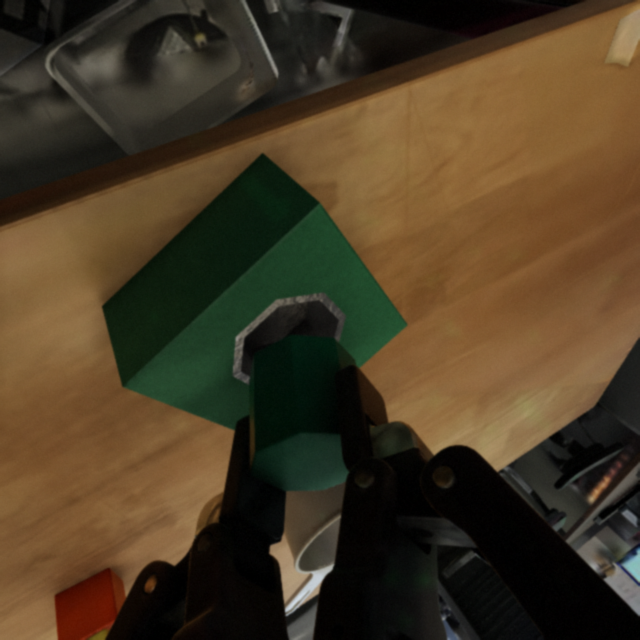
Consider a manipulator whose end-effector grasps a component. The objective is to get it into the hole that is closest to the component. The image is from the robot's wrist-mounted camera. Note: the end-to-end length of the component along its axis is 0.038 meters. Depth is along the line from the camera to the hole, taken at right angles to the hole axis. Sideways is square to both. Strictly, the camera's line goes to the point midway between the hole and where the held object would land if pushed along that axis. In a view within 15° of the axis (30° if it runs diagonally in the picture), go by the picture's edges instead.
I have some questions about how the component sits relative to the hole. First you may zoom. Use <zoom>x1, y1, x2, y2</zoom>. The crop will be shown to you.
<zoom>120, 240, 410, 530</zoom>
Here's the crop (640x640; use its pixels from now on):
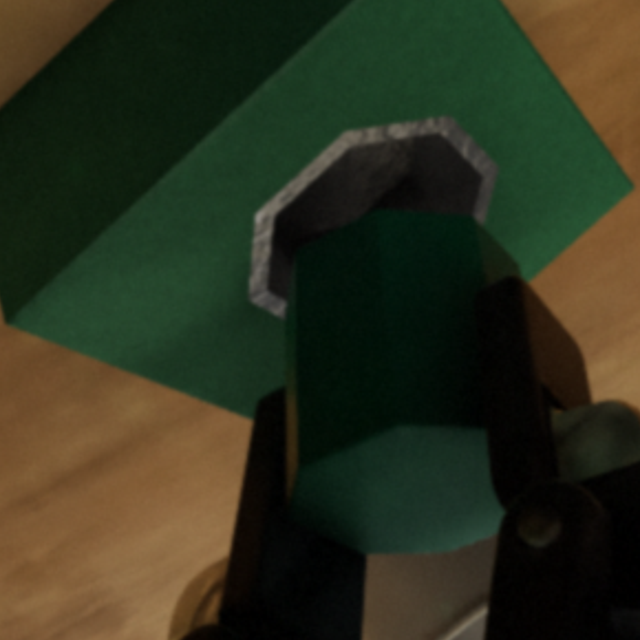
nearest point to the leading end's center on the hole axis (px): (401, 266)
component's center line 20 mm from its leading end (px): (412, 387)
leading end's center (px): (401, 285)
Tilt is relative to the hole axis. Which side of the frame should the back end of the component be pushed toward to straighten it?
Right
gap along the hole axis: 9 mm
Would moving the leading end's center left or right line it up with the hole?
right
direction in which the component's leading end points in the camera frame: [-0.12, -0.70, 0.70]
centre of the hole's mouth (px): (377, 231)
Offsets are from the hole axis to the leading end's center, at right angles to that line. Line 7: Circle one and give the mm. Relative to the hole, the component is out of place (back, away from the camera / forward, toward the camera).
Back, away from the camera, 4 mm
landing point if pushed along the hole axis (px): (377, 251)
